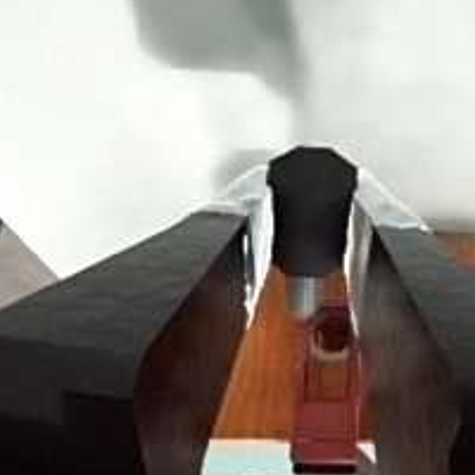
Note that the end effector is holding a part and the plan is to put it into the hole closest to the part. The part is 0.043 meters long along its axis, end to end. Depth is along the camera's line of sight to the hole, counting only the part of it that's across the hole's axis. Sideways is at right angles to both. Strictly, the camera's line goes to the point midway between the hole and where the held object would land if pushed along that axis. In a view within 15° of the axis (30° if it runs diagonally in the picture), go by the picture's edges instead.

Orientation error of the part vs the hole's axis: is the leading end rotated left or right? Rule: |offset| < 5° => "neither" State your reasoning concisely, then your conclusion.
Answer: Leading end at (301, 311)
30 mm back along its center line: (308, 220)
If it were straight, that would be at (265, 246)
The difference has a component of 51.7 px right
At about 5.17 px/mm, that's 51.7 / 5.17 = 10.0 mm
Its back end leans asin(10.0 / 30) = 19° that way, so its leading end points left
So: left
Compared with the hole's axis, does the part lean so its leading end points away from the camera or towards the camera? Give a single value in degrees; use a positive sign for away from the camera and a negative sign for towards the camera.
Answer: -3
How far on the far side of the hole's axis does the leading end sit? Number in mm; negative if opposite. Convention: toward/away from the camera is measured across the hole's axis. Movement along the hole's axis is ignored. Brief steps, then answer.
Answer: Leading end at (301, 311), hole at (328, 353)
Gap along the axis ≈ 22.9 mm
Pushed straight in, it lands at (322, 348)
Its miss has a component of 7.7 px away from the camera
Scale that way ≈ 3.57 px/mm
Offset = 7.7 / 3.57 = 2.2 mm
So: 2.2
